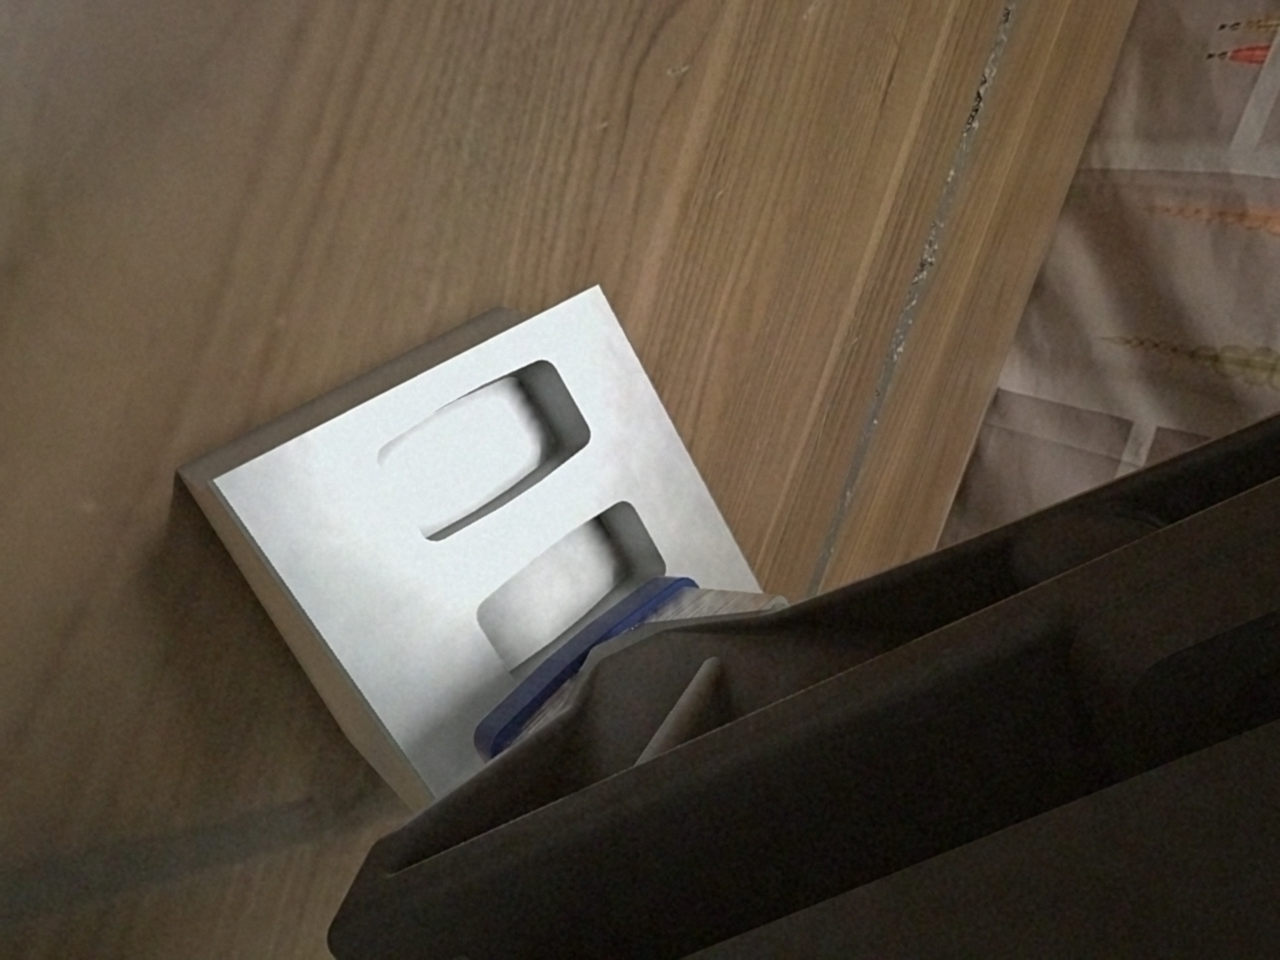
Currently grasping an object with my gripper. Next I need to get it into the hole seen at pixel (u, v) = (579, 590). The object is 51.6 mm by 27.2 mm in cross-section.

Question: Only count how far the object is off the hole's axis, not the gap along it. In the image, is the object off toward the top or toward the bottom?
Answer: Bottom
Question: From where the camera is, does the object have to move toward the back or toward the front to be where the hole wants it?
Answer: back
